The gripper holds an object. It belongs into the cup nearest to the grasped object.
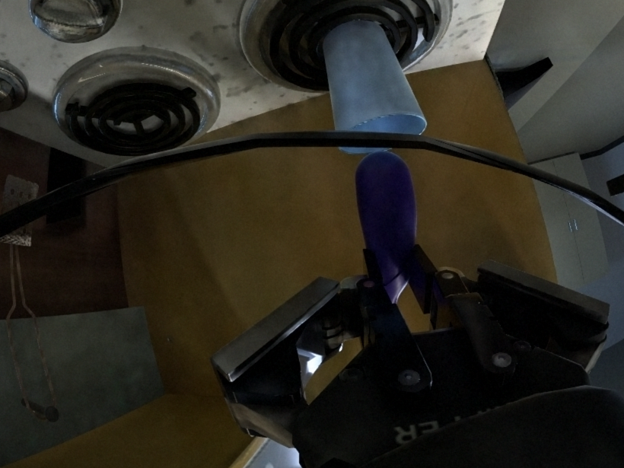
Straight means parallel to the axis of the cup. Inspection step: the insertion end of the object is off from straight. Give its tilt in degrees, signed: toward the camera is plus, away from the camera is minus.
9°
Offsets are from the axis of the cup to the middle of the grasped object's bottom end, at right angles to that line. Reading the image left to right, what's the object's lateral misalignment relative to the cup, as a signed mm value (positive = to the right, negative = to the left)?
-4.1 mm
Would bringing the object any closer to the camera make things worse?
No
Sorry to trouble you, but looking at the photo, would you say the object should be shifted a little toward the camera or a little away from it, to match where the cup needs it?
toward
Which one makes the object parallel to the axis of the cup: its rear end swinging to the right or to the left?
Right
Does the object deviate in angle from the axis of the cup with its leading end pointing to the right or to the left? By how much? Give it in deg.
7° right
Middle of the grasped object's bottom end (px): (378, 151)
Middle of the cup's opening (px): (382, 136)
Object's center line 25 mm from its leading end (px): (384, 197)
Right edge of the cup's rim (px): (425, 124)
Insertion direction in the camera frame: [-0.22, -0.95, 0.20]
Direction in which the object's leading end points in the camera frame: [-0.12, -0.99, 0.03]
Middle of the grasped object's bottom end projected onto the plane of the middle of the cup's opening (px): (376, 142)
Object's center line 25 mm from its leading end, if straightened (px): (390, 195)
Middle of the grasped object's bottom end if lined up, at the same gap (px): (385, 144)
